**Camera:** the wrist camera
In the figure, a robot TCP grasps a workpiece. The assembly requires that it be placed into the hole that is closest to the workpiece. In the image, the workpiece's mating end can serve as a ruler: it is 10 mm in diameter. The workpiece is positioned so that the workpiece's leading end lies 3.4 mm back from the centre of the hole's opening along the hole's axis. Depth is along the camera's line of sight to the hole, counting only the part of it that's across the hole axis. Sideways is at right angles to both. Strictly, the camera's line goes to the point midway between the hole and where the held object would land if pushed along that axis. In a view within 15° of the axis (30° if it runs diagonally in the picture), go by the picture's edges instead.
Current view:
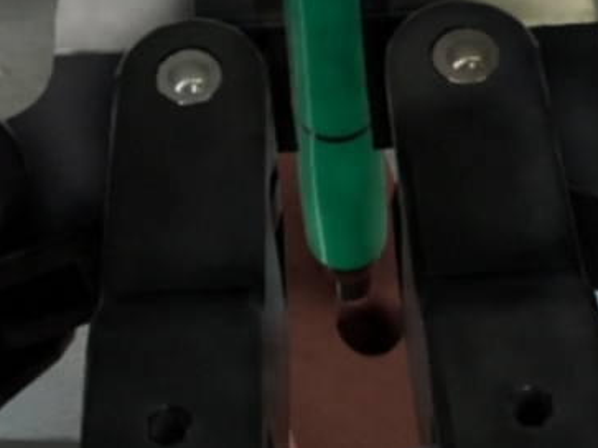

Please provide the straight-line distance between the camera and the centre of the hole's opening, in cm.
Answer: 27.1 cm

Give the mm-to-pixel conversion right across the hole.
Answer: 6.5

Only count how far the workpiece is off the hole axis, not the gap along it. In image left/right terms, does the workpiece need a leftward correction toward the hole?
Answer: No

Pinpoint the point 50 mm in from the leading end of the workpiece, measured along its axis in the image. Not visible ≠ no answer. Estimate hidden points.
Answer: (337, 120)

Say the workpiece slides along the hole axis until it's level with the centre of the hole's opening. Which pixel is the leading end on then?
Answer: (347, 292)

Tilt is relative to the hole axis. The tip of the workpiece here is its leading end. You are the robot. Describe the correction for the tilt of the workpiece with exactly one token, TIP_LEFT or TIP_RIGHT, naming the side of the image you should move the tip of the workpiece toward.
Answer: TIP_LEFT

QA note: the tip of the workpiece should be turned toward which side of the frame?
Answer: Left

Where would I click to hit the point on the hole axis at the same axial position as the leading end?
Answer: (374, 315)

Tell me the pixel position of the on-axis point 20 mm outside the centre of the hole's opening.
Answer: (394, 277)

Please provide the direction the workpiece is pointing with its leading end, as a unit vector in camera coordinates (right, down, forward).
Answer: [0.07, 0.55, 0.83]

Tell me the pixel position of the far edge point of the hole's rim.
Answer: (384, 293)

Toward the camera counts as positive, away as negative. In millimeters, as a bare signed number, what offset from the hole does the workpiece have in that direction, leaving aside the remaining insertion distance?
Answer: -3

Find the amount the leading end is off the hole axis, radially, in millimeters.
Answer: 6 mm
